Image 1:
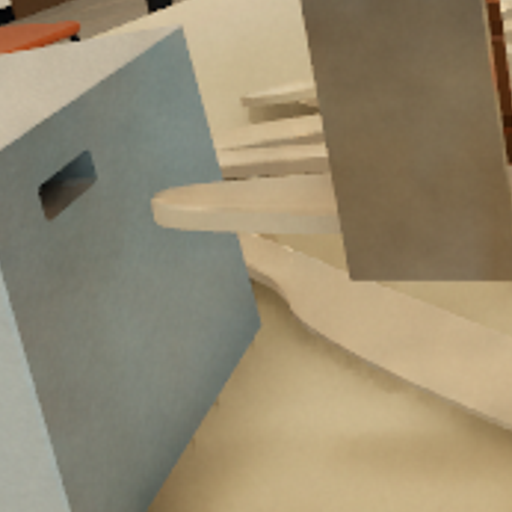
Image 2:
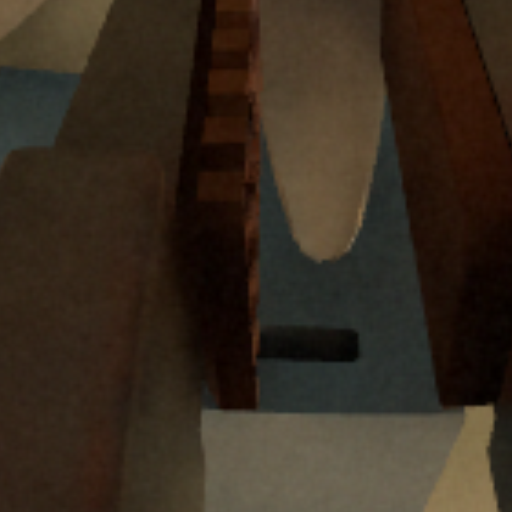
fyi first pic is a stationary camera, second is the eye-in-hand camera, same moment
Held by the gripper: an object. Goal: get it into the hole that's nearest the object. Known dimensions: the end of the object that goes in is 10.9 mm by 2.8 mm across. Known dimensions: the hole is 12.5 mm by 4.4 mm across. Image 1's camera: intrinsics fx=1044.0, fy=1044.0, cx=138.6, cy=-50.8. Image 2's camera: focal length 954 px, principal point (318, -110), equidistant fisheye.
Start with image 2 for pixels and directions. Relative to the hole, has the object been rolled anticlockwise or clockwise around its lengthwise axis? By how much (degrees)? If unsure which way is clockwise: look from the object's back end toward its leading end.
1 deg anticlockwise
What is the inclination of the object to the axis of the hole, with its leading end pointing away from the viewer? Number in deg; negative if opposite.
-5
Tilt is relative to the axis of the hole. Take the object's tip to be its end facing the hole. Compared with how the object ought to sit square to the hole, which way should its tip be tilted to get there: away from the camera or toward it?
Away from the camera
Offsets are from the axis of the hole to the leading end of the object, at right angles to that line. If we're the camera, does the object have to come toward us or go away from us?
toward us
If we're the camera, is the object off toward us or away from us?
away from us
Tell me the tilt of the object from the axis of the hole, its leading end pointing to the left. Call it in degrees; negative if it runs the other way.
-7
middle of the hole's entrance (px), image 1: (69, 184)
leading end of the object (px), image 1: (154, 207)
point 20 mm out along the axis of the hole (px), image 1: (222, 169)
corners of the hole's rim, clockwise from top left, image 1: (37, 188), (88, 147), (98, 180), (47, 224)
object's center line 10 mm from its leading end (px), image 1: (240, 205)
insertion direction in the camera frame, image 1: [-0.87, 0.19, 0.46]
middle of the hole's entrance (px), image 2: (298, 343)
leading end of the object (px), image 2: (325, 253)
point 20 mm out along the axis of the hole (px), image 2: (317, 219)
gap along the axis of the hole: 1.1 cm
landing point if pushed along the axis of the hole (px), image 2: (314, 320)
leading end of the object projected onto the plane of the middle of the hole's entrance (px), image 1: (68, 214)
